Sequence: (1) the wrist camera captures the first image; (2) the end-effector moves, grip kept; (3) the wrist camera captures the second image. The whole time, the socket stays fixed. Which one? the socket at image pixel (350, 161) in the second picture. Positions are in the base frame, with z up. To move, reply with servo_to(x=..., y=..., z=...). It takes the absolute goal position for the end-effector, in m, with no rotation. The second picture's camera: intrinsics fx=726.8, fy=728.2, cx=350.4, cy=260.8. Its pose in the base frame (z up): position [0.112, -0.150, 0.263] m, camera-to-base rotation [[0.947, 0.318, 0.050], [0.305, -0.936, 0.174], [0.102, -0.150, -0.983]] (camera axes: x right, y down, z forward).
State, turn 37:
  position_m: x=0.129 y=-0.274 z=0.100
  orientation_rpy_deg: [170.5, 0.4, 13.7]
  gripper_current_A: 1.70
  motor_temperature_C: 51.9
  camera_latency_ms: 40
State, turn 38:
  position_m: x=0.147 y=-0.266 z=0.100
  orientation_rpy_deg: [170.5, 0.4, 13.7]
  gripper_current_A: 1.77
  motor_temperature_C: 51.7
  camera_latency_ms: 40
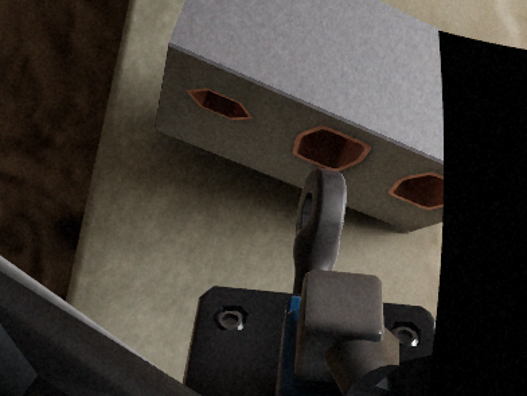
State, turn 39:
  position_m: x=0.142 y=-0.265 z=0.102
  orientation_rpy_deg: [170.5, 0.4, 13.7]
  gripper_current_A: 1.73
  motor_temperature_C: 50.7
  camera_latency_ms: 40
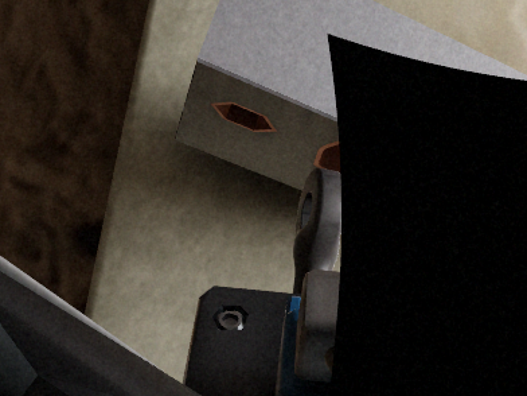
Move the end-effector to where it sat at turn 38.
servo_to(x=0.147, y=-0.266, z=0.100)
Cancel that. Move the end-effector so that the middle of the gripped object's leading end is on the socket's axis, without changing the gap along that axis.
servo_to(x=0.146, y=-0.265, z=0.092)
